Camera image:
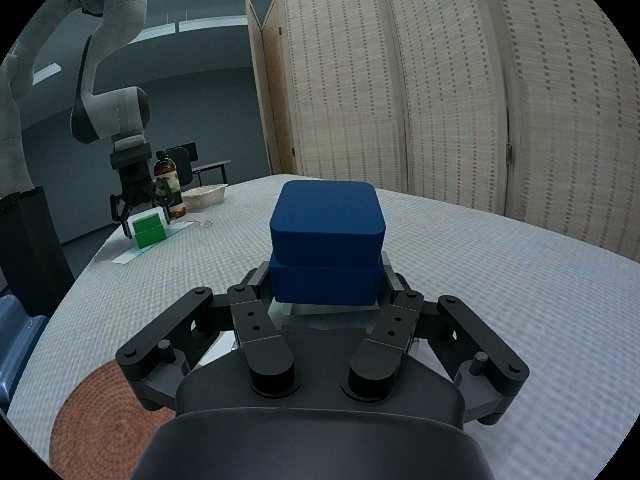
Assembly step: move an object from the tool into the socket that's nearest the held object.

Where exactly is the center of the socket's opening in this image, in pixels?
(333, 283)

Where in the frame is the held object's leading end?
(326, 268)

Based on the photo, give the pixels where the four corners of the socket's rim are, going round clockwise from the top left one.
(294, 264), (373, 258), (387, 308), (280, 315)

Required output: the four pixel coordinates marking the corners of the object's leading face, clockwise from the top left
(288, 239), (366, 242), (375, 305), (274, 302)

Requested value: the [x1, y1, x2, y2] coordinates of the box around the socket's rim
[280, 258, 387, 315]

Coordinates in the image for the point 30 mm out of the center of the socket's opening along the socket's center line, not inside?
(329, 246)

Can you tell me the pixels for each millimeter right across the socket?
1.3

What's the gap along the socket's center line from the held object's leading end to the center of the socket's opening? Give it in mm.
13.7 mm

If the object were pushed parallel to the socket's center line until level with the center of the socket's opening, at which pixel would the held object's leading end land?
(328, 284)

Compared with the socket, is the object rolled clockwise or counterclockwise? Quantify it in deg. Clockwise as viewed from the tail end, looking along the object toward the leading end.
0°

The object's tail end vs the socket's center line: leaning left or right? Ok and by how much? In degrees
right, 7°

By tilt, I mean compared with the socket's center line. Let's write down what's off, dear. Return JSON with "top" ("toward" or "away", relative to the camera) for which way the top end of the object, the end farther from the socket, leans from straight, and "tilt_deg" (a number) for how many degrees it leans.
{"top": "toward", "tilt_deg": 16}
